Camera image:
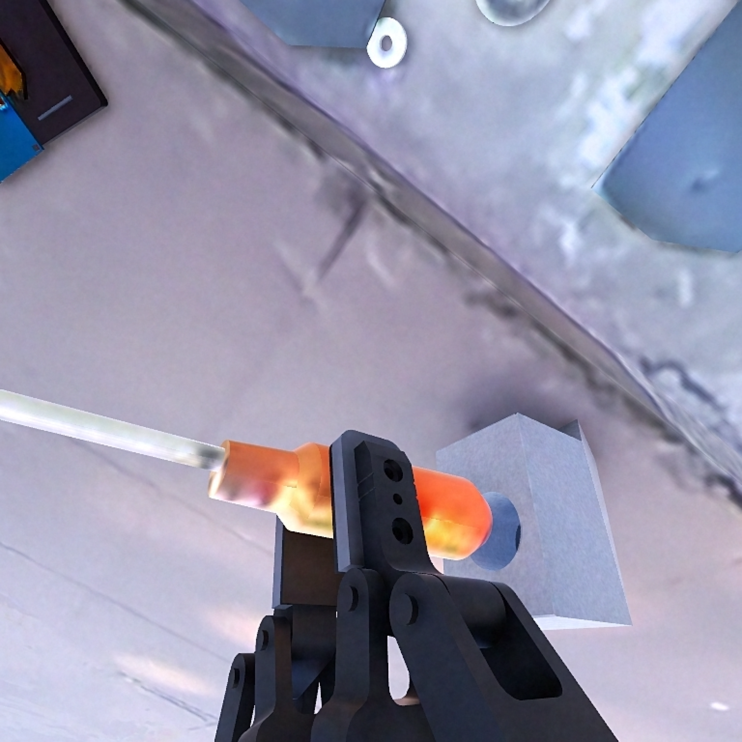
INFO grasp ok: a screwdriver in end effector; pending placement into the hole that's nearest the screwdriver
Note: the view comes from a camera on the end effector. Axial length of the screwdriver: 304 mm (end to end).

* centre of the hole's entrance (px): [490, 529]
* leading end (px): [474, 521]
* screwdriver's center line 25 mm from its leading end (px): [423, 509]
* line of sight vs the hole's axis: 42.0°
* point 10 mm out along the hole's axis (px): [473, 525]
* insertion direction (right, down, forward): [0.82, 0.34, 0.47]
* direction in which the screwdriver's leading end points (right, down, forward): [0.82, 0.32, 0.47]
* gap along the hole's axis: 21.3 mm
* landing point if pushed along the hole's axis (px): [512, 530]
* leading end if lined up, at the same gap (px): [453, 520]

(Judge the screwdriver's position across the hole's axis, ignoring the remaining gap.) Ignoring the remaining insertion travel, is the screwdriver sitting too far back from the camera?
No.

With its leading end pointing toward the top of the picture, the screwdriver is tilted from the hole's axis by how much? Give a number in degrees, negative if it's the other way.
1.1

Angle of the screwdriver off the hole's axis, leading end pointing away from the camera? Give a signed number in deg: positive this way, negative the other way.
0.0
